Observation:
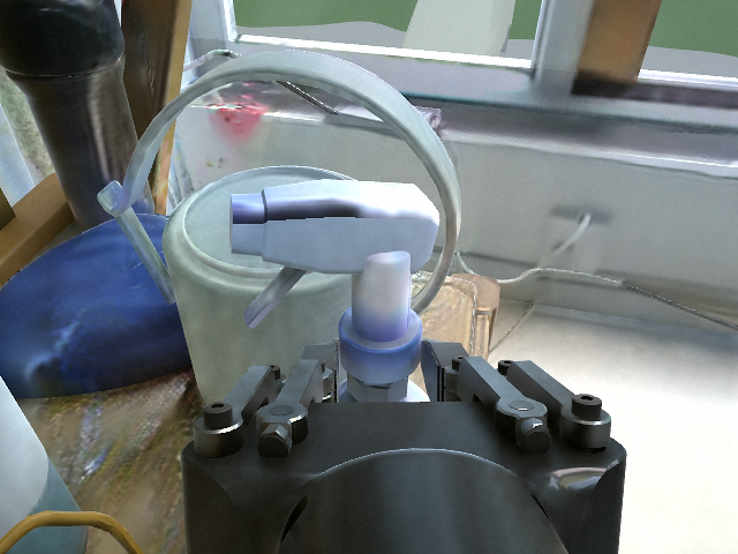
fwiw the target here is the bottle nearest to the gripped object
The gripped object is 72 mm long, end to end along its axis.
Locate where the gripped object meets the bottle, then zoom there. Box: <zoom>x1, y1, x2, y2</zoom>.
<zoom>210, 80, 560, 430</zoom>
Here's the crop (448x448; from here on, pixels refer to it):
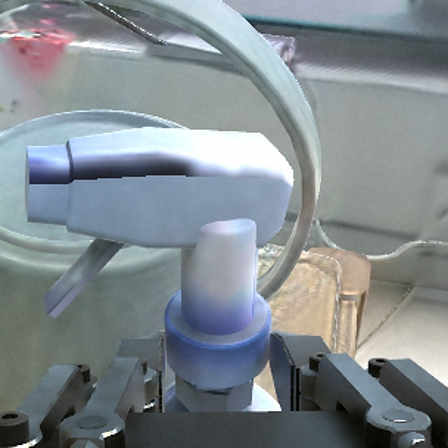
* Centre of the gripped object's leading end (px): [216, 350]
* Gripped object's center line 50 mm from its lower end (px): [220, 214]
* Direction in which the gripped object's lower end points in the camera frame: [-0.01, 0.82, 0.57]
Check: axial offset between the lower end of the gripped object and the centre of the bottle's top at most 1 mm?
No
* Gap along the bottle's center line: 10.0 mm
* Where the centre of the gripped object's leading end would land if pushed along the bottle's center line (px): [216, 372]
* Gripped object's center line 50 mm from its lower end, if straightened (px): [221, 223]
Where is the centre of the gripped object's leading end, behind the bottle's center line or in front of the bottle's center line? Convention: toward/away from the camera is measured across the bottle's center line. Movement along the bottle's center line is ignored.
In front
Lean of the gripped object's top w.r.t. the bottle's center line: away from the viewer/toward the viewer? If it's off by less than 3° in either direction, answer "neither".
Away
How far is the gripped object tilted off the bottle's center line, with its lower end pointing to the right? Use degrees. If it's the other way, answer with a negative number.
0
